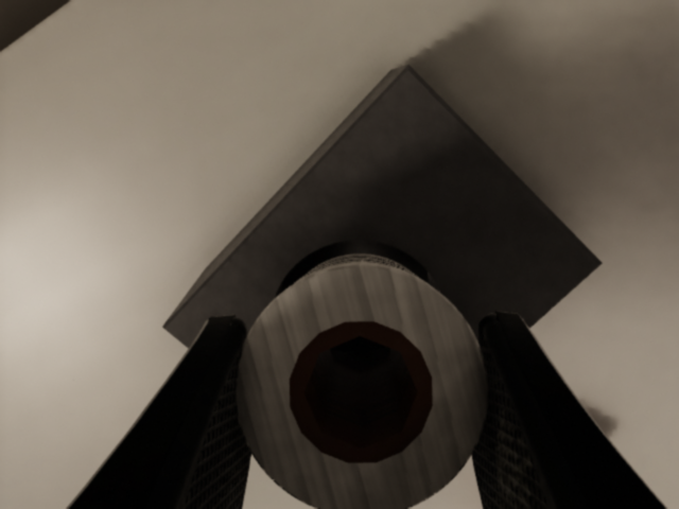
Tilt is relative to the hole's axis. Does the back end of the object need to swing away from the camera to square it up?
Yes

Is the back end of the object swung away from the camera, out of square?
No
